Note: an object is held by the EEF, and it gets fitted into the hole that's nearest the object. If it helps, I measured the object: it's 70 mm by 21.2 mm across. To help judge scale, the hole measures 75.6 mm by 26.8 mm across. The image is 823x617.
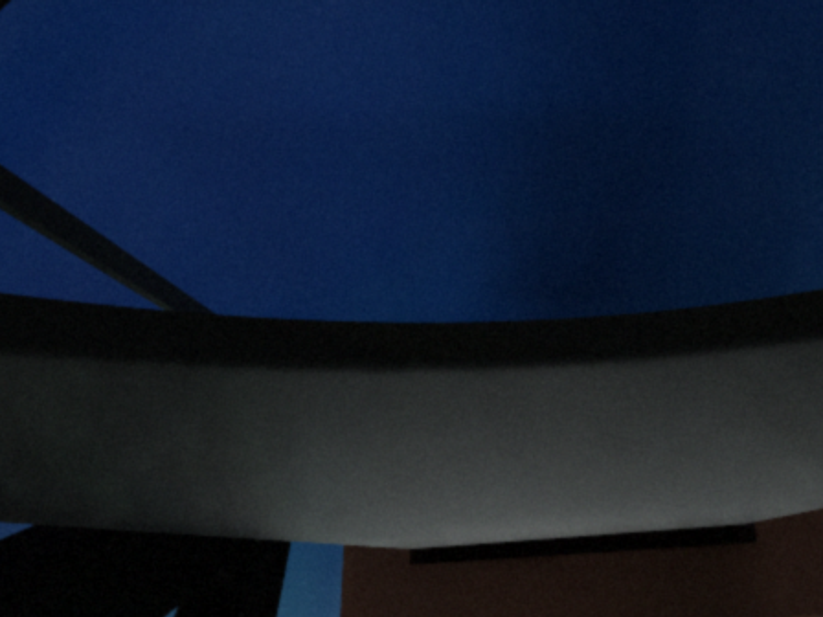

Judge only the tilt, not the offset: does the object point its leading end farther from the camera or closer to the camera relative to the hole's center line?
farther
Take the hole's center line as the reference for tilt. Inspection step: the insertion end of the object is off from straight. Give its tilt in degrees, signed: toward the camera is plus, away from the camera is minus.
-15°
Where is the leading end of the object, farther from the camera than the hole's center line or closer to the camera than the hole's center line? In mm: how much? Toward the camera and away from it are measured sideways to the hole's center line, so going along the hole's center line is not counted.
closer, 1.7 mm
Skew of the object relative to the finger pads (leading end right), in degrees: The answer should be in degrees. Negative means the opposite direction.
0
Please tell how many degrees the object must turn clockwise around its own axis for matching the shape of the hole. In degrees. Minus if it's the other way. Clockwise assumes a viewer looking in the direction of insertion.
+1
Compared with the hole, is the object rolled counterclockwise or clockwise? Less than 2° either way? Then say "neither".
neither
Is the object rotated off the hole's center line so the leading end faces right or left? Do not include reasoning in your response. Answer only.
left
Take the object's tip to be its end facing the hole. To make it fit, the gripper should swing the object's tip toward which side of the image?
Right
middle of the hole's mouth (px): (581, 495)
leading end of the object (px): (576, 485)
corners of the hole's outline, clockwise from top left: (411, 450), (743, 429), (757, 542), (409, 564)
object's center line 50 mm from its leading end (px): (579, 450)
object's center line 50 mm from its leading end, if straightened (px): (553, 363)
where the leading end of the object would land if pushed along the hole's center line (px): (579, 503)
